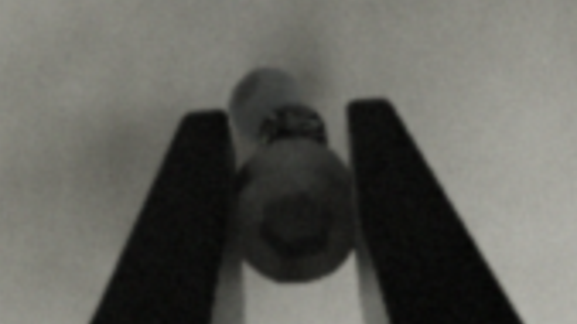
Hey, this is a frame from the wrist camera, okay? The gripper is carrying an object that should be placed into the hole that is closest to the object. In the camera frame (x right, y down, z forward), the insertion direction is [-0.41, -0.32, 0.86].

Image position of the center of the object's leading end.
(293, 135)
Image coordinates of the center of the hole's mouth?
(266, 105)
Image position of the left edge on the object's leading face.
(258, 135)
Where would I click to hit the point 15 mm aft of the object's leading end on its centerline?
(294, 178)
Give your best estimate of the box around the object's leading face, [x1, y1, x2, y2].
[258, 102, 327, 167]
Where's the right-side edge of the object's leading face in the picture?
(327, 134)
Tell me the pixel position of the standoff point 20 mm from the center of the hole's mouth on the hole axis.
(337, 155)
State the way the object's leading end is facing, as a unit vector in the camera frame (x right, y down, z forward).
[-0.03, -0.34, 0.94]
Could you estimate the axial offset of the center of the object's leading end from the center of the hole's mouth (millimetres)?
3.5
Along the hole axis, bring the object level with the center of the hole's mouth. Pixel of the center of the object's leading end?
(281, 126)
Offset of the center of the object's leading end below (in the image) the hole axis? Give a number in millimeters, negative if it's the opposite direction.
2.9
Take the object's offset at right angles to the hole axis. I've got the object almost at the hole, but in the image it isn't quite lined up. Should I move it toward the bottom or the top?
top
